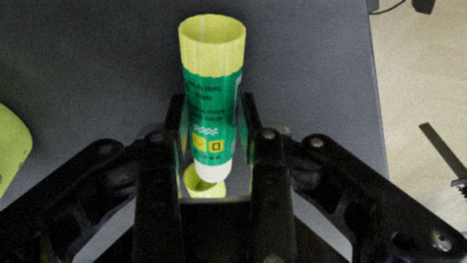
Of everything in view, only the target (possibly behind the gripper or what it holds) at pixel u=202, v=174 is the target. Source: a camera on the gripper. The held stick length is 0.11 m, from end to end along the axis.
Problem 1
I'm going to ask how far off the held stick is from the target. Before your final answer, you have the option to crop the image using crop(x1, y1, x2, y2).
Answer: crop(140, 40, 330, 230)
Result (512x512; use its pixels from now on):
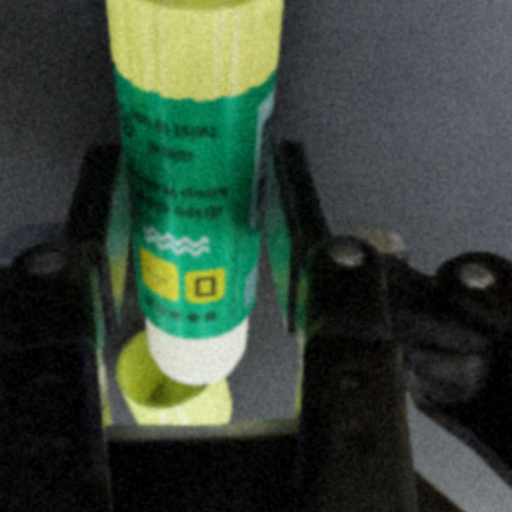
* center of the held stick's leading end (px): (197, 347)
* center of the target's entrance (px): (167, 362)
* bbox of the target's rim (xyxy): [121, 324, 212, 403]
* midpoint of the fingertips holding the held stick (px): (197, 182)
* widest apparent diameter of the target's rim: 96 px
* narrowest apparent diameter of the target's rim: 76 px
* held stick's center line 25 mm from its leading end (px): (197, 291)
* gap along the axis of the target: 9 mm
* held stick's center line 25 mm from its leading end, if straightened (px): (180, 292)
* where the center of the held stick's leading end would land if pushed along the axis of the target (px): (202, 364)
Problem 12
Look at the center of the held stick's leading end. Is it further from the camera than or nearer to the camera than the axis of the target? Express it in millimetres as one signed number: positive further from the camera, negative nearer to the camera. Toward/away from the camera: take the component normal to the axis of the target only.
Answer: -5
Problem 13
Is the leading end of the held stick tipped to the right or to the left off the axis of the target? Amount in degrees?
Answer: 10° left
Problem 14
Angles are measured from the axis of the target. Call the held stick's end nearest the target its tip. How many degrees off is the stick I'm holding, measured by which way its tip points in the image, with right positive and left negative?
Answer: -10°
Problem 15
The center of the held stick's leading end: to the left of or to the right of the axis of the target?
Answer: right
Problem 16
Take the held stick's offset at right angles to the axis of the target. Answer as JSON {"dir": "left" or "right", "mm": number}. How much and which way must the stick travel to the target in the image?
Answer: {"dir": "left", "mm": 9}
